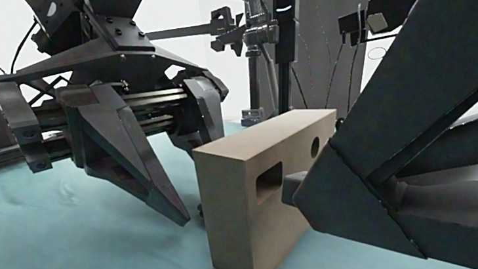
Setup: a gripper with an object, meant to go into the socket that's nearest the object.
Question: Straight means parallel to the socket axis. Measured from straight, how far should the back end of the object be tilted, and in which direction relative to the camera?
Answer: 2°, away from the camera
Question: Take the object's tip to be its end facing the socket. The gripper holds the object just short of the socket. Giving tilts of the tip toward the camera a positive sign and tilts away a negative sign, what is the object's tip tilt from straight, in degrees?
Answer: -2°
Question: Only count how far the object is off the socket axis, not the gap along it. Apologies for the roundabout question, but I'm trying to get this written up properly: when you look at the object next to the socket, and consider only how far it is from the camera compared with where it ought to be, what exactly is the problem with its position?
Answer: It's too far from the camera
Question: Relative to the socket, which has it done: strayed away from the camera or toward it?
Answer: away
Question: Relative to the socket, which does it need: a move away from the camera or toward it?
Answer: toward
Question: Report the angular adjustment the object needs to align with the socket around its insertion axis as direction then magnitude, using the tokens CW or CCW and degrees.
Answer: CCW 15
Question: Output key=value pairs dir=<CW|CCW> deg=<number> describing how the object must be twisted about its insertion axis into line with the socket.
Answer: dir=CCW deg=15
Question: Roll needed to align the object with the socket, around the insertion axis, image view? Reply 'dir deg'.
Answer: ccw 15
